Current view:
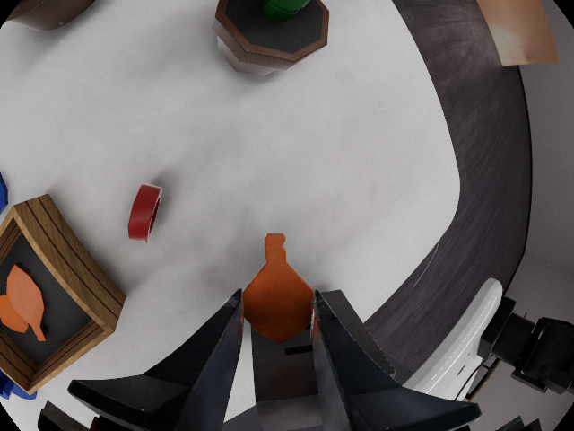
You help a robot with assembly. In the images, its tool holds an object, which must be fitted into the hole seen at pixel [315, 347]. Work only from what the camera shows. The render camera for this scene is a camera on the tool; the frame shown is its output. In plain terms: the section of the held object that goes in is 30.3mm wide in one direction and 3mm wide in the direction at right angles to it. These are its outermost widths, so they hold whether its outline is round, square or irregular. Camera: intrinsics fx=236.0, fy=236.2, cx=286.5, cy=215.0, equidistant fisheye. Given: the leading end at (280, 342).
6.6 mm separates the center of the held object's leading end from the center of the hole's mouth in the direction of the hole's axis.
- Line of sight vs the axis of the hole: 43°

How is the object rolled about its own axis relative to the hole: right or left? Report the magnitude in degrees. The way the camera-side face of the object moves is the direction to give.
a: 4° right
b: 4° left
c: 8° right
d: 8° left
d
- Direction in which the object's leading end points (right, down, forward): [0.03, 0.96, 0.27]
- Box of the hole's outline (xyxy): [284, 338, 346, 355]
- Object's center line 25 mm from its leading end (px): (278, 303)

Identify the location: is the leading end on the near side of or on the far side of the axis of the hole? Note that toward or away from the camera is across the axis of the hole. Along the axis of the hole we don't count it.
Near side

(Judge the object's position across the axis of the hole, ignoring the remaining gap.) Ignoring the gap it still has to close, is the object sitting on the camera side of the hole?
Yes

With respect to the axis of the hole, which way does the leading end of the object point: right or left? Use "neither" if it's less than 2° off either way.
neither

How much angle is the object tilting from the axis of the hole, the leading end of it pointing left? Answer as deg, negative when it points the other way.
1
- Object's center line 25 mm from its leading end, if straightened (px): (277, 303)

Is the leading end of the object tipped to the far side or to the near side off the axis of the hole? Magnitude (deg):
1° to the far side

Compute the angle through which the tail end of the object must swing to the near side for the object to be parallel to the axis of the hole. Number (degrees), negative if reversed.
-1
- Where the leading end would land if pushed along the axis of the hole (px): (281, 350)
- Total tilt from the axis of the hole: 1°
